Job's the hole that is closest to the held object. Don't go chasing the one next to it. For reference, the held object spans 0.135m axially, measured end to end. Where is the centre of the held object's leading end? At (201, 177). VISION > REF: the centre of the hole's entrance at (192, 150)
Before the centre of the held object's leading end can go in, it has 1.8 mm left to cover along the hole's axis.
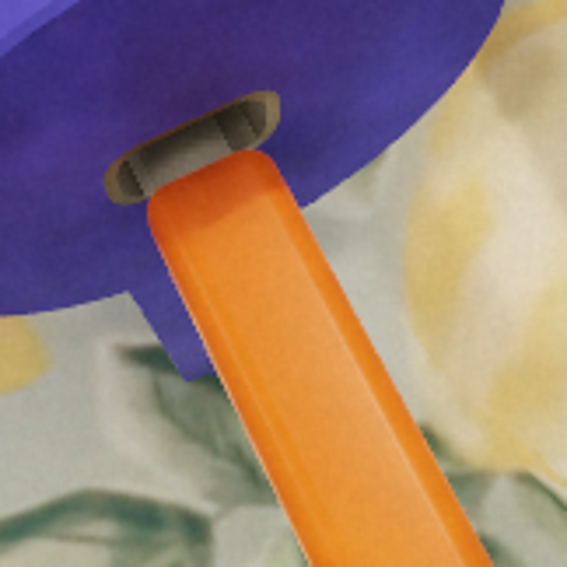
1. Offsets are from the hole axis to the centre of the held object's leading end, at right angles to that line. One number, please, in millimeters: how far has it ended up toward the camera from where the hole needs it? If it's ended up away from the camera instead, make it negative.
-1 mm
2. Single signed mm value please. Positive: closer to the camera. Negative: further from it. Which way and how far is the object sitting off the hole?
-1
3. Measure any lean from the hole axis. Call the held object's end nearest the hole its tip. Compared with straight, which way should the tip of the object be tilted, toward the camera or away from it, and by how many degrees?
Toward the camera, 5°
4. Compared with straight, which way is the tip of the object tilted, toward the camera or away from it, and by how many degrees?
Away from the camera, 5°
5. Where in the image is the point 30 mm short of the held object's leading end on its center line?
(372, 514)
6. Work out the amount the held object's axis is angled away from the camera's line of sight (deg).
63 degrees
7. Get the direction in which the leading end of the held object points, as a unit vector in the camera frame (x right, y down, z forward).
[-0.36, -0.86, 0.37]
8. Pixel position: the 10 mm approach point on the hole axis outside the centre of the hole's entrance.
(246, 256)
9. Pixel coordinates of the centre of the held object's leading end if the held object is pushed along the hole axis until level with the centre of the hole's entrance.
(191, 159)
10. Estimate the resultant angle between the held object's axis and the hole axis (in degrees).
5 degrees
